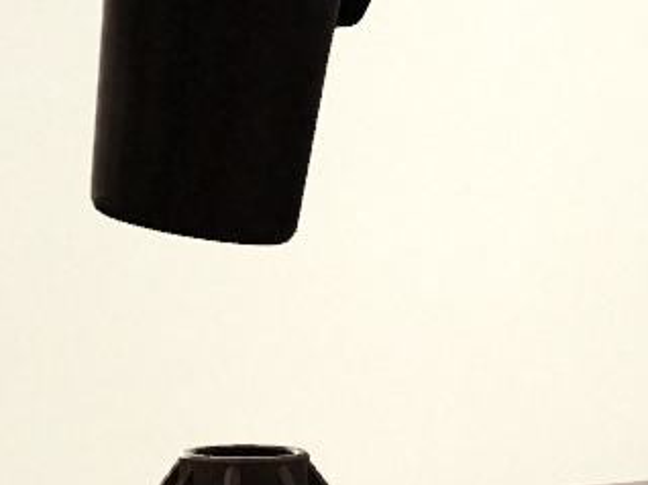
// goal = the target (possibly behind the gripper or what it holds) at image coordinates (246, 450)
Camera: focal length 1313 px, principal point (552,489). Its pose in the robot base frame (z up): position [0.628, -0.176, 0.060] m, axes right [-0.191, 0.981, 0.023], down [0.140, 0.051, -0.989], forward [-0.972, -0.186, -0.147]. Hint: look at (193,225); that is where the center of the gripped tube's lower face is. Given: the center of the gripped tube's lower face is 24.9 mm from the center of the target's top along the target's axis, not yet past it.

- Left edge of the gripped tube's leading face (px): (88,207)
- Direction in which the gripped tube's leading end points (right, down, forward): [-0.20, 0.94, 0.27]
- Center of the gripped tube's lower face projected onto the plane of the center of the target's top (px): (197,445)
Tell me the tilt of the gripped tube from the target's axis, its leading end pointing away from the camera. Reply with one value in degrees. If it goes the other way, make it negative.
10
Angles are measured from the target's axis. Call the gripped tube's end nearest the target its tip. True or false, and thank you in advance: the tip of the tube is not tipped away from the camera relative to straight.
False
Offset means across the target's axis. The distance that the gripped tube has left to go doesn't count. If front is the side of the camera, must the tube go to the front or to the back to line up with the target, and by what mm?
To the front, 5.8 mm.
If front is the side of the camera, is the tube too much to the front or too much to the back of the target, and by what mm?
Too much to the back, 5.8 mm.
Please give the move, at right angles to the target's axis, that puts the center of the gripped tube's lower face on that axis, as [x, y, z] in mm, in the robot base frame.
[3.0, 7.3, 0.0]
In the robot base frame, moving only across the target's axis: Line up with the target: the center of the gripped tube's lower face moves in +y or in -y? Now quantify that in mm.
+y, 7.3 mm
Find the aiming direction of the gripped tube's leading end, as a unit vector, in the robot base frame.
[-0.09, -0.20, -0.98]
